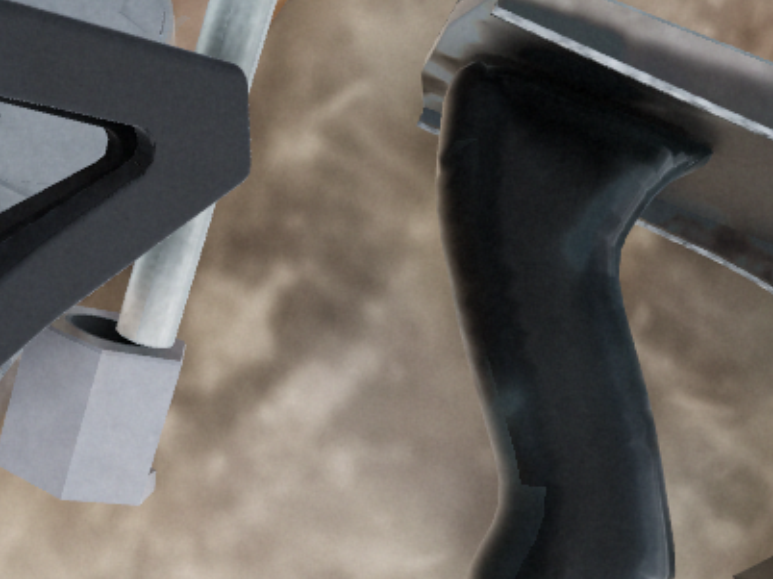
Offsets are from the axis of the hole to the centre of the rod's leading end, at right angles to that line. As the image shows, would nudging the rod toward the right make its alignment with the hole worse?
Yes

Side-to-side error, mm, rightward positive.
4.7 mm

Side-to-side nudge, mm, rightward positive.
-4.7 mm

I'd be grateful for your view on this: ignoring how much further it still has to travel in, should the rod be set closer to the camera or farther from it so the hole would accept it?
farther

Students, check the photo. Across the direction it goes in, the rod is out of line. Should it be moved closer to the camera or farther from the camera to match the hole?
Farther
